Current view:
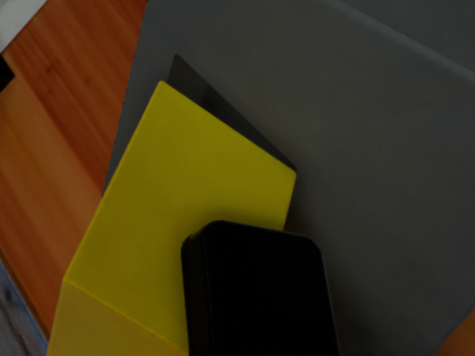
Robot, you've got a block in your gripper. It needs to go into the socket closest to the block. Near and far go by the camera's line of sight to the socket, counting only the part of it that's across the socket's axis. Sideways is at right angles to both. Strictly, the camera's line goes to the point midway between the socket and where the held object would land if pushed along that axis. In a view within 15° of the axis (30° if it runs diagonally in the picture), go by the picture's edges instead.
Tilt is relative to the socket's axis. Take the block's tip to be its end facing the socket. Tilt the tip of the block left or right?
Right
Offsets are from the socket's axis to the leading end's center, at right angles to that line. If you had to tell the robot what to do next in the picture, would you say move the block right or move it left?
I'd say move it left.
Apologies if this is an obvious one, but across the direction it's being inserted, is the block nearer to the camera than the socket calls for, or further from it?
nearer
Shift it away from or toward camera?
Away
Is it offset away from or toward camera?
Toward
